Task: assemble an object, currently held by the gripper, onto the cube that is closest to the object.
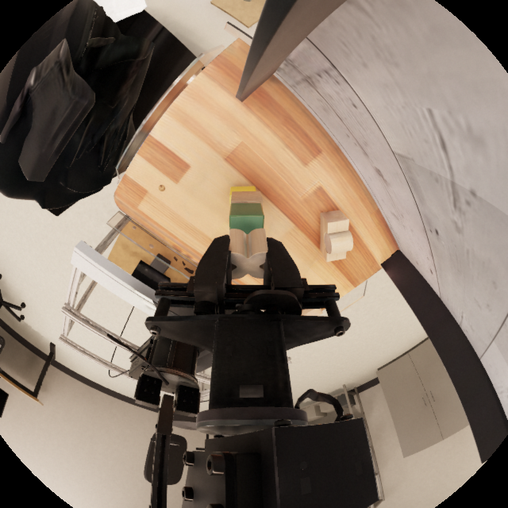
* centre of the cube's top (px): (246, 231)
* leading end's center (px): (247, 241)
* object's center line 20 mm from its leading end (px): (247, 261)
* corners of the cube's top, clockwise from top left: (228, 215), (264, 215), (263, 245), (230, 245)
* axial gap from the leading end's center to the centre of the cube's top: 28.4 mm
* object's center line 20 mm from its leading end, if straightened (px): (248, 258)
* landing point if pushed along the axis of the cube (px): (246, 223)
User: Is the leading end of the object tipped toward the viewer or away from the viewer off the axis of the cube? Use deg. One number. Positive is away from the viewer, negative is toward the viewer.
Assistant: -8
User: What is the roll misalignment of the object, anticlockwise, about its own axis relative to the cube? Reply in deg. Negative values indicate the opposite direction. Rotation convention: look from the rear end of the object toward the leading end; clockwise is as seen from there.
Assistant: 1
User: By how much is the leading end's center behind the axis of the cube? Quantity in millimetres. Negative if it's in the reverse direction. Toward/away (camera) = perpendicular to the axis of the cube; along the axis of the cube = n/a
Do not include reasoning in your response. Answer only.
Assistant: -7.2
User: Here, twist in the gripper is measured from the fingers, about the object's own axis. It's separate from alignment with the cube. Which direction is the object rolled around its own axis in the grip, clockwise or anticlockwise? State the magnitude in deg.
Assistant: anticlockwise, 2°
